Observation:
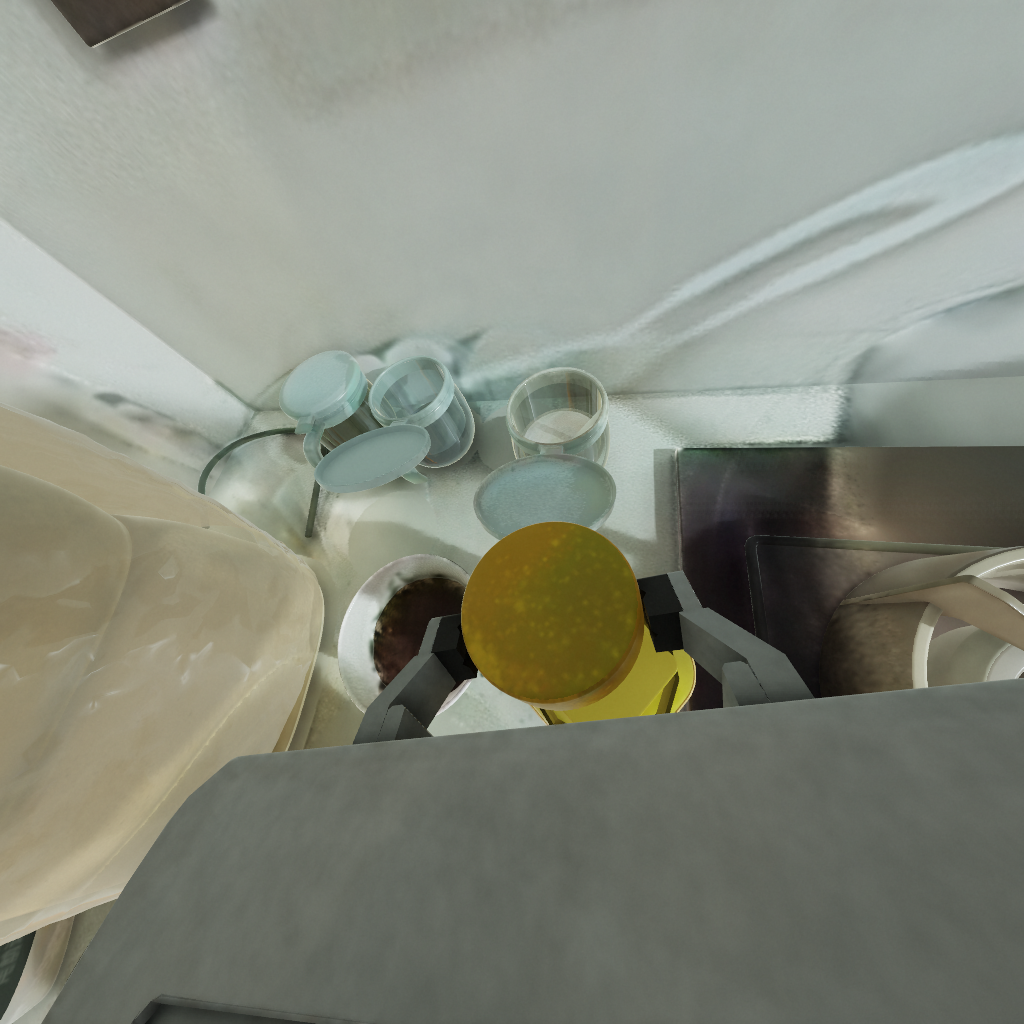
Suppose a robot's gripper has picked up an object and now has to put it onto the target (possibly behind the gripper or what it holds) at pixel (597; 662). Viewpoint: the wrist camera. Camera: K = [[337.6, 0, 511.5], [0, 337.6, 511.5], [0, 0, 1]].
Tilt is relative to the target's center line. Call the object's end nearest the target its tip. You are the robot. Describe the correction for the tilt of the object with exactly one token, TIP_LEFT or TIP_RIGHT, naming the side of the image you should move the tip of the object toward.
TIP_LEFT
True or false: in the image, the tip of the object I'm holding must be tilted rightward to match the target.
False
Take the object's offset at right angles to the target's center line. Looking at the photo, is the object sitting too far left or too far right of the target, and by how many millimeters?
Too far left, 13.5 mm
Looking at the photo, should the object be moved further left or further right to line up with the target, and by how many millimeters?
Further right, 13.5 mm
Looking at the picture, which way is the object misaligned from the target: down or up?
Up
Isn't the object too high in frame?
Yes
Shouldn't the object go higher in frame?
No
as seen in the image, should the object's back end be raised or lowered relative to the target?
it should be lowered.
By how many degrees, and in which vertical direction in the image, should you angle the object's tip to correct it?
9.7° up
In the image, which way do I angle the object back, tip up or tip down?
Tip up
